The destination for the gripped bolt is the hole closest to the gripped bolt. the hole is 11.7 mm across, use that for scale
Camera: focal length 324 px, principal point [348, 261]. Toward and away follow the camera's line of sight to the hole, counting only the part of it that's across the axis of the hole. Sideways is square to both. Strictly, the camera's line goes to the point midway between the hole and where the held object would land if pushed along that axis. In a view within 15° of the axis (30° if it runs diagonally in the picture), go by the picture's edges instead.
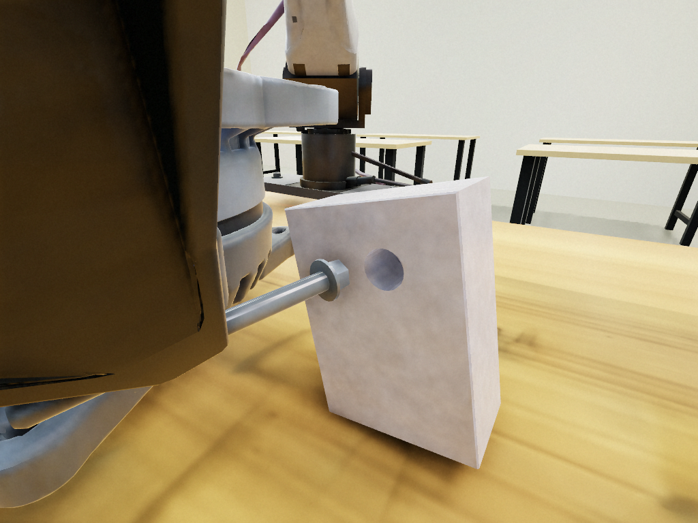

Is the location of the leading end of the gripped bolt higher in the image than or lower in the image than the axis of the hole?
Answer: Higher
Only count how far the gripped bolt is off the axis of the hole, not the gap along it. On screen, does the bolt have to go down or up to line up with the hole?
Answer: Down
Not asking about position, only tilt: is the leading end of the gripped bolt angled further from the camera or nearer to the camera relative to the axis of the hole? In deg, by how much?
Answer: 11° nearer
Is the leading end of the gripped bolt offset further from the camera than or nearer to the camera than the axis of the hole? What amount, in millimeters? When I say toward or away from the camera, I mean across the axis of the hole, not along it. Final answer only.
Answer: 4 mm further
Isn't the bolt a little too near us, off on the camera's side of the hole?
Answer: No
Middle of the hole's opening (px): [383, 270]
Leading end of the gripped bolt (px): [341, 272]
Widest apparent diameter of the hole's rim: 45 px
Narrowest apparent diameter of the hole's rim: 36 px
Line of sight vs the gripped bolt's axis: 54°
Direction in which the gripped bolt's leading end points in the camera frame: [0.73, -0.30, 0.62]
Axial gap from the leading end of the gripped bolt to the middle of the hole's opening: 9 mm
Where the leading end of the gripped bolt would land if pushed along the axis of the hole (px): [362, 261]
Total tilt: 12°
